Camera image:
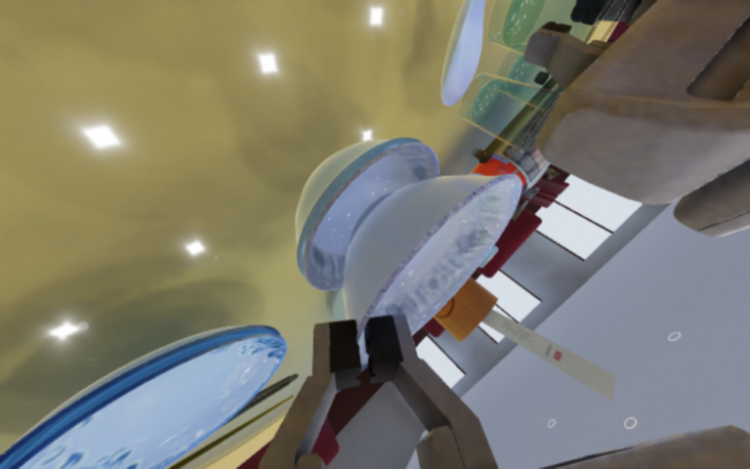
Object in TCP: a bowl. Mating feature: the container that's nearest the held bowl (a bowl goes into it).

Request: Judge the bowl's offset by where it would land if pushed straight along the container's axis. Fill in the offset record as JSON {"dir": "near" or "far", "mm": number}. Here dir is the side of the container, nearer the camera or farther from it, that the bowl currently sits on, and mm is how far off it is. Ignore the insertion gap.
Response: {"dir": "near", "mm": 11.2}
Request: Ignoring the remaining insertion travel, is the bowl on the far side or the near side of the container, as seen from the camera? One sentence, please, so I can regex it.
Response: It is on the near side.
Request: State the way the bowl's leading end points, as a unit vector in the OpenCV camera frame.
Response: [-0.63, -0.58, 0.51]
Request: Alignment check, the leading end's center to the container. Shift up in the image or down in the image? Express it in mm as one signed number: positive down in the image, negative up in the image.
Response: 0.2
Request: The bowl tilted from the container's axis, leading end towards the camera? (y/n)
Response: no
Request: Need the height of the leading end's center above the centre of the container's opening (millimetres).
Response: 5.9
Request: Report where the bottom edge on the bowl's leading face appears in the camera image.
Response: (356, 258)
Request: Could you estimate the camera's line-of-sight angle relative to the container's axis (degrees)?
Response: 65
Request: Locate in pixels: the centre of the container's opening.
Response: (381, 226)
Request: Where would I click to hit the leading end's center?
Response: (382, 227)
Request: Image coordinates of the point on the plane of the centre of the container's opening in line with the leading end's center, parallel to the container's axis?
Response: (376, 221)
